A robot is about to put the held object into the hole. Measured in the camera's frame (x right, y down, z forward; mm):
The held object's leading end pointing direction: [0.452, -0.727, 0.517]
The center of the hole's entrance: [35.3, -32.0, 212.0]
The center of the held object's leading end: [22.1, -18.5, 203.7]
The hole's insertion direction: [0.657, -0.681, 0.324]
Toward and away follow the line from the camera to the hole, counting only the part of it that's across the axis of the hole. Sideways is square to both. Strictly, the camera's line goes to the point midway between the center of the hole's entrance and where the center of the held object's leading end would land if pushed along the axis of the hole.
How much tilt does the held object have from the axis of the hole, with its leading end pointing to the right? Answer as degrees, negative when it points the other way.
-11

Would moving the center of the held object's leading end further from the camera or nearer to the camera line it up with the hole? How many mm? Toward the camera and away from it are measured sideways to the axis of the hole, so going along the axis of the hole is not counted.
further, 1.7 mm

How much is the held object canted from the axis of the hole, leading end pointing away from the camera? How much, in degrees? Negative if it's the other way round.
13
